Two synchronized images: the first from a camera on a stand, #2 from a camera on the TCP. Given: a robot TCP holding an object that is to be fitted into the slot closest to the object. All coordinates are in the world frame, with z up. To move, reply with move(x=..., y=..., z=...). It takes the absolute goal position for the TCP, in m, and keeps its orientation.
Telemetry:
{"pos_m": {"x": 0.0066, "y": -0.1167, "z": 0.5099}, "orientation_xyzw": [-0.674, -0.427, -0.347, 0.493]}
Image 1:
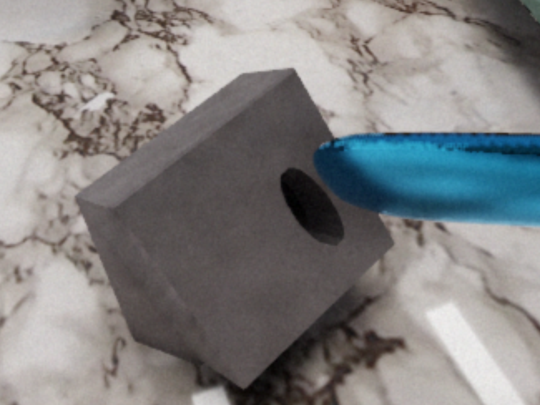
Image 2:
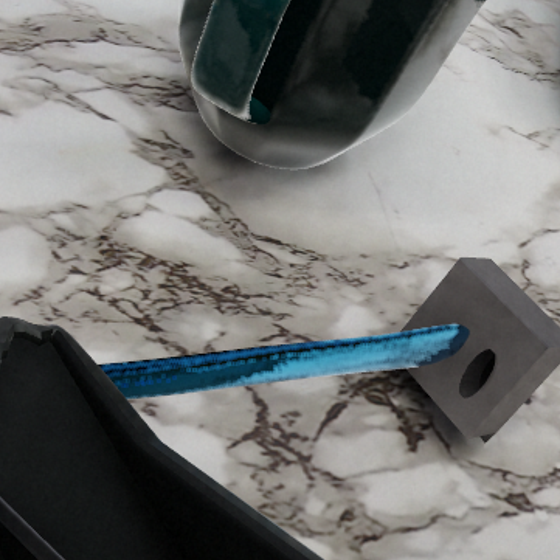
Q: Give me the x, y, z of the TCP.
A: {"x": 0.0066, "y": -0.1167, "z": 0.5099}
